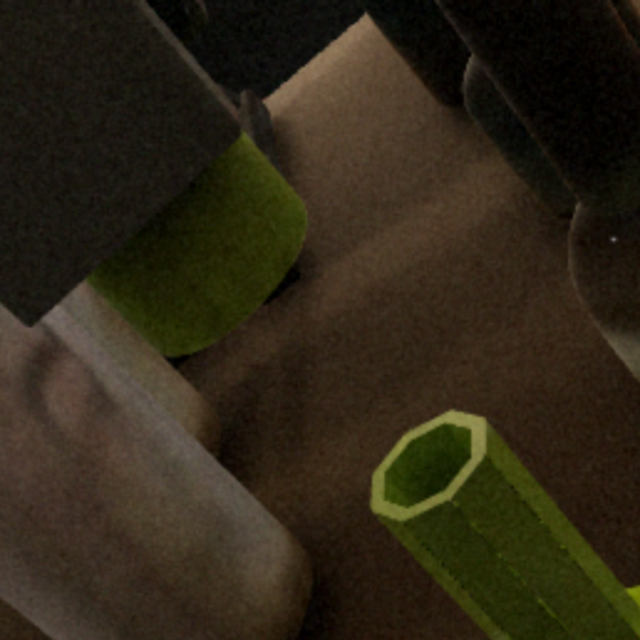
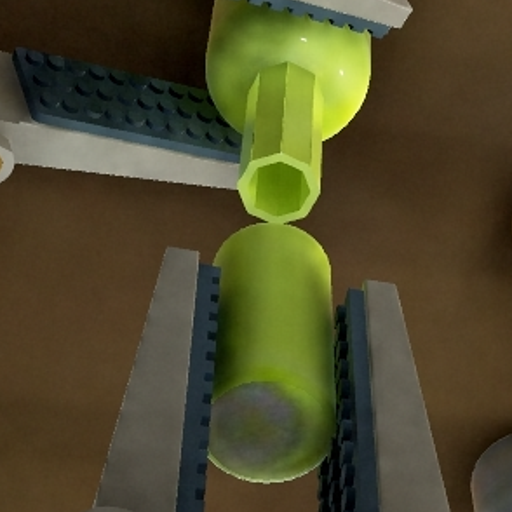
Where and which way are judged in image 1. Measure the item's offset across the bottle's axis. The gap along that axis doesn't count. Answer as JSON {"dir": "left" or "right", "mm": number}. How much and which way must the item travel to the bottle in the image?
{"dir": "right", "mm": 1.8}

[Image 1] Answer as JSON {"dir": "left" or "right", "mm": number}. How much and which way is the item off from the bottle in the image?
{"dir": "left", "mm": 1.8}

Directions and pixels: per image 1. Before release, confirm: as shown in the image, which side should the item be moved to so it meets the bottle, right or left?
Right
